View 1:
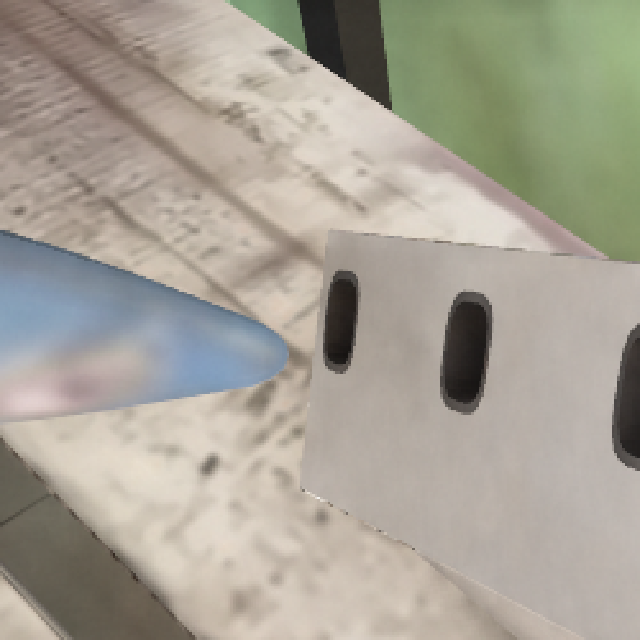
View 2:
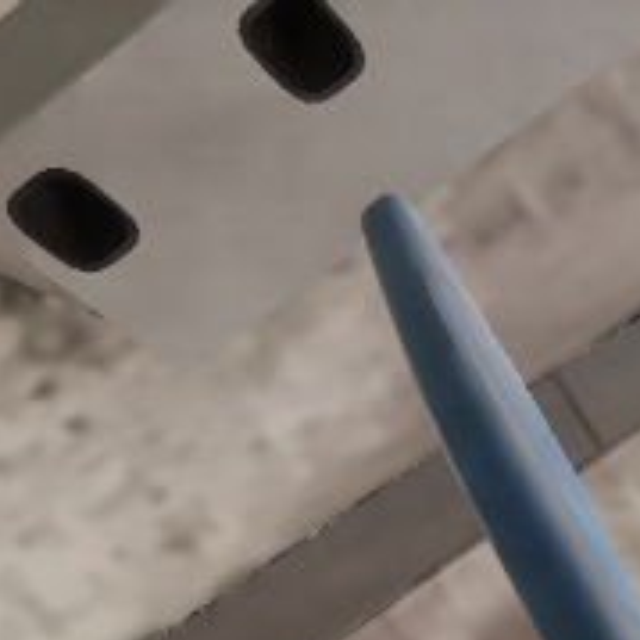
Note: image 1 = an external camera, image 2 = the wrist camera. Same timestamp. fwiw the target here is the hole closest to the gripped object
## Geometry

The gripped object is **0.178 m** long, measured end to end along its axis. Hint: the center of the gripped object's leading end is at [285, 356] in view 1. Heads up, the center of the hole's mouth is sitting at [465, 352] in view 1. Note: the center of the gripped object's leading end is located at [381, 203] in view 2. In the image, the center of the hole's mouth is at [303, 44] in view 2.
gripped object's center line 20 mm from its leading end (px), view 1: [88, 337]
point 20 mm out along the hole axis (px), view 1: [331, 344]
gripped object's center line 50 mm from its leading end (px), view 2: [552, 545]
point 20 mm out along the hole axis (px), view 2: [359, 160]
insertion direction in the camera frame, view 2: [-0.35, -0.78, 0.52]
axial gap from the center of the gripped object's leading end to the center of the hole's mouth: 0.0254 m
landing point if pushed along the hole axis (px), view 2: [309, 54]
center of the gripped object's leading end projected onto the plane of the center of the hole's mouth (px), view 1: [463, 363]
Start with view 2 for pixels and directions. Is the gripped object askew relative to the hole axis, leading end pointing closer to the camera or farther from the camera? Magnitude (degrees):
farther, 3°
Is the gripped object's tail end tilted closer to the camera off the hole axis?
yes
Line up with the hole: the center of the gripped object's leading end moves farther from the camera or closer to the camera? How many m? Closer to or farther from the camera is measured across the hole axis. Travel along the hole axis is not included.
closer, 0.0016 m
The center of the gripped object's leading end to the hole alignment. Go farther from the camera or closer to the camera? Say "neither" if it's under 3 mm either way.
neither
